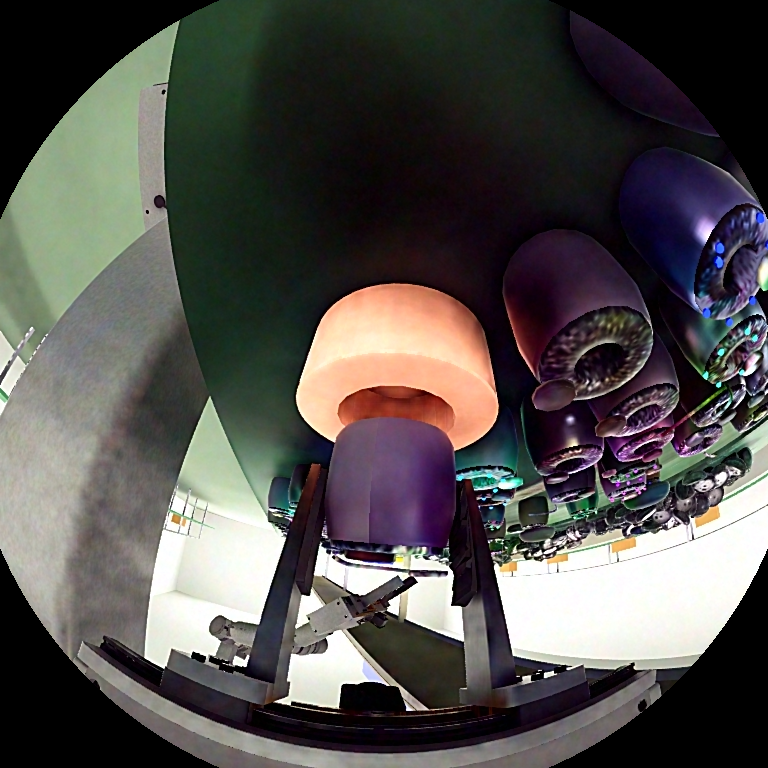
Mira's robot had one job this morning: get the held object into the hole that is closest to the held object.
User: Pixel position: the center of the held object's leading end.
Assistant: (394, 442)
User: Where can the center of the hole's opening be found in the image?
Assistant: (396, 420)
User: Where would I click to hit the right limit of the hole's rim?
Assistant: (454, 424)
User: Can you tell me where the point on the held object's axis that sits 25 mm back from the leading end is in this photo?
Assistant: (390, 499)
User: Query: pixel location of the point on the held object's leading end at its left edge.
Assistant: (338, 437)
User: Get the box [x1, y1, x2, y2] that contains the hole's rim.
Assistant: [337, 385, 455, 444]
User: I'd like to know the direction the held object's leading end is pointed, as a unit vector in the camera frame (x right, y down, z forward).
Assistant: [0.08, -0.83, 0.55]
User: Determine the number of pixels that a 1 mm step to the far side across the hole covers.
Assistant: 1.1
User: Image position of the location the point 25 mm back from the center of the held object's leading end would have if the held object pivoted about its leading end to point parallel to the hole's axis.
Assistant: (390, 498)
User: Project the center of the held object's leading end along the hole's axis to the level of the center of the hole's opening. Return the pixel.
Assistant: (396, 421)
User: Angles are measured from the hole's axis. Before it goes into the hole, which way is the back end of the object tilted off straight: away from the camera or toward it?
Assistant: The back end is tilted 3° away from the camera.
